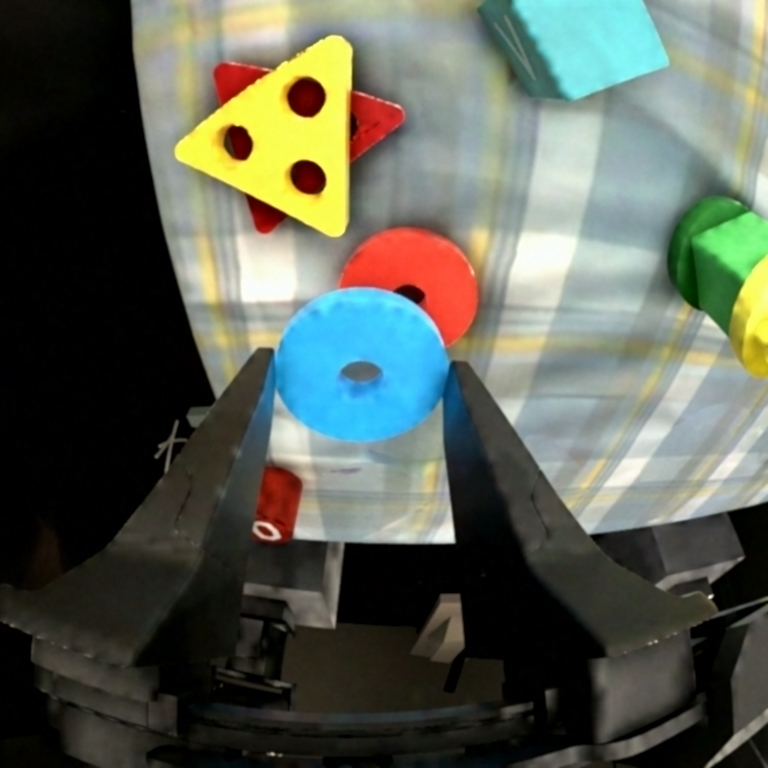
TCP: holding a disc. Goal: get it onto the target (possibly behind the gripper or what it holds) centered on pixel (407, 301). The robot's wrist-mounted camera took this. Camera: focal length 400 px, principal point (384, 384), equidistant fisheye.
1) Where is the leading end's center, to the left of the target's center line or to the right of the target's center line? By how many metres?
0.0121 m left
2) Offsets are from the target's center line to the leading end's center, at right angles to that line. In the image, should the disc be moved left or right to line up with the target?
Right
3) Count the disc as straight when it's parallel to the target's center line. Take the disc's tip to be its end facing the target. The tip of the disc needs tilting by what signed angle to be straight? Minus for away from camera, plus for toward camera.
+3.4°
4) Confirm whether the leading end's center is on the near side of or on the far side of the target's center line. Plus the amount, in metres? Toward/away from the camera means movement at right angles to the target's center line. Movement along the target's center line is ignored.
0.0046 m to the far side
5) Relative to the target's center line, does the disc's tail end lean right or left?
right
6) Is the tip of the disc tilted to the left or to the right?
The tip is tilted to the left.
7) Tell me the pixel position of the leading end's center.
(361, 363)
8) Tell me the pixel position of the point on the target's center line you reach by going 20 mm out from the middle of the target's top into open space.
(408, 337)
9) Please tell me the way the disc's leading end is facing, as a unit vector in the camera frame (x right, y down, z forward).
[-0.05, -0.61, 0.79]
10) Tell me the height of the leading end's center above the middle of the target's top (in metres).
0.0270
